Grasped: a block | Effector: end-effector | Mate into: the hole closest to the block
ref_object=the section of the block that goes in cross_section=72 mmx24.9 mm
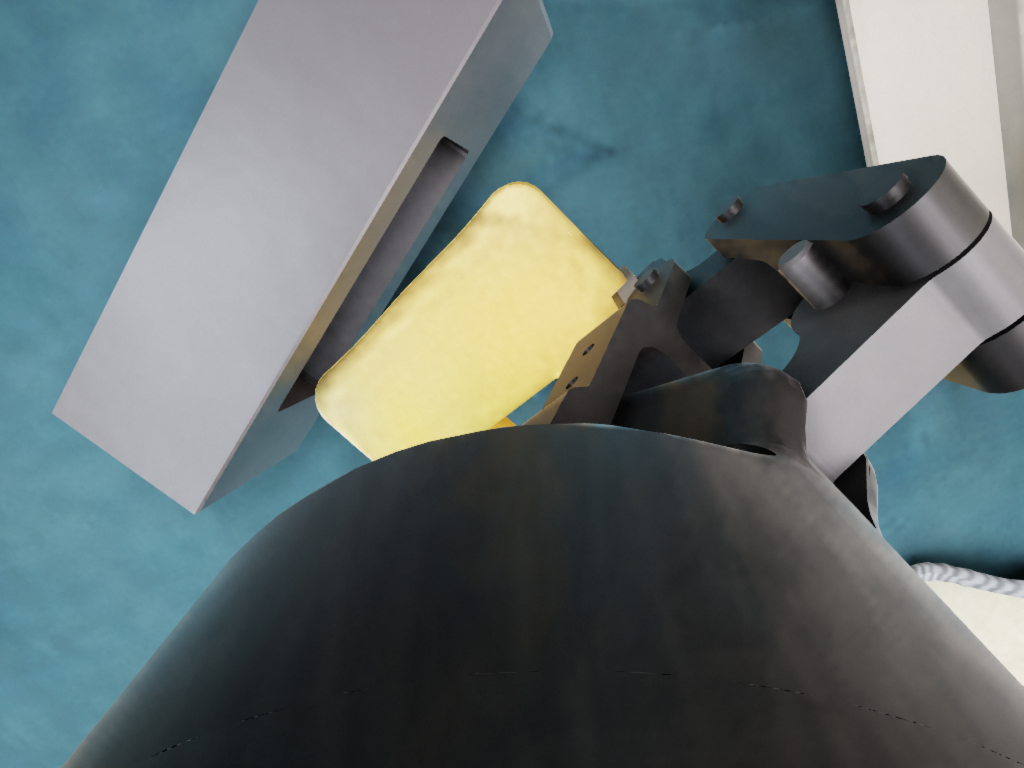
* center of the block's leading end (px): (410, 281)
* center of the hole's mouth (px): (375, 279)
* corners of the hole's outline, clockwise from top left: (442, 135), (469, 151), (322, 390), (276, 413)
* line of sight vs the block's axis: 88°
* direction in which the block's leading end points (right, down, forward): [-0.72, -0.67, -0.17]
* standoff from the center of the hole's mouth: 7.3 mm
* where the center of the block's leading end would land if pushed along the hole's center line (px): (385, 264)

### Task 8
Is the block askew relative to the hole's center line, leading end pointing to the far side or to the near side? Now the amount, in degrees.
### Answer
11° to the near side

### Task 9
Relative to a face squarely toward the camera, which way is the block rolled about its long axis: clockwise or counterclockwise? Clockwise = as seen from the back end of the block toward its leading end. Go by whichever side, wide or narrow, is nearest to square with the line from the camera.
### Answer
counterclockwise

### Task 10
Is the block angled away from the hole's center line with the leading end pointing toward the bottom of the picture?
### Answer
no

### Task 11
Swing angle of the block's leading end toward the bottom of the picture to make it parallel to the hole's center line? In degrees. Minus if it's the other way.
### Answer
8

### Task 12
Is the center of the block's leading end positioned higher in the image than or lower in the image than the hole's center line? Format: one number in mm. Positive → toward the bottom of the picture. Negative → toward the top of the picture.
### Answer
-4.3

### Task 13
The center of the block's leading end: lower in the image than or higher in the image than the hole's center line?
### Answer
higher
